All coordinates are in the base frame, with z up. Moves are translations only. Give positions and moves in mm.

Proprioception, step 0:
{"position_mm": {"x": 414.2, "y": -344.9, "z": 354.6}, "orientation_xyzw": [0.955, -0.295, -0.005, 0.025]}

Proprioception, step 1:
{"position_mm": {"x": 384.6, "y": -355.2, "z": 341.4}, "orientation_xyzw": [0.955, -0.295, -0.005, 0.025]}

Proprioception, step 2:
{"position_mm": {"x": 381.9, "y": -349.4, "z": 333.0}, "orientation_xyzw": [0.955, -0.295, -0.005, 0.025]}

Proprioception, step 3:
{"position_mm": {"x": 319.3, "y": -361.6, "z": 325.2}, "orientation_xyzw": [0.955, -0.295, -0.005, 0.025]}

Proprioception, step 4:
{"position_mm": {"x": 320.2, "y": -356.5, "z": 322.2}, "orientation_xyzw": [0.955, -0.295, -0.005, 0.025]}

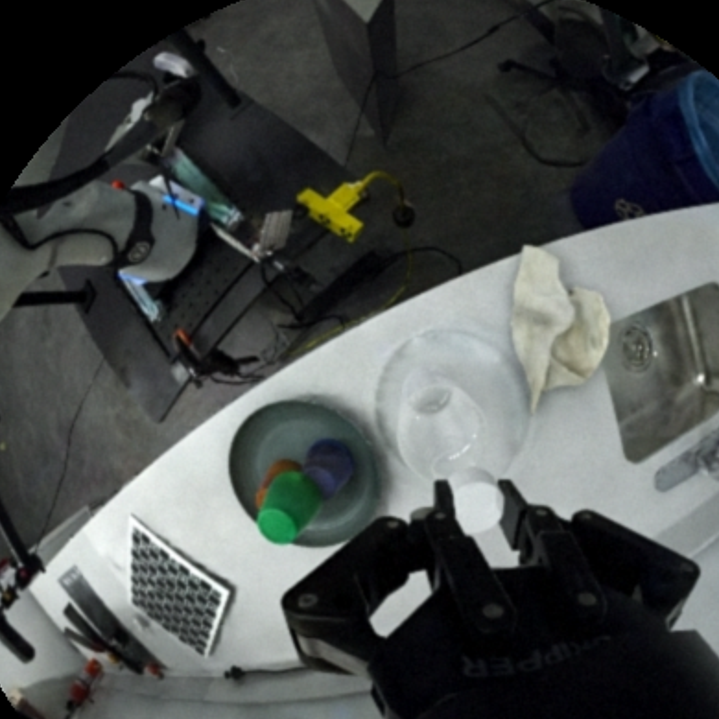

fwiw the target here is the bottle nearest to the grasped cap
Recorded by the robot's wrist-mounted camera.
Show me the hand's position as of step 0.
{"x": 414.2, "y": -344.9, "z": 354.6}
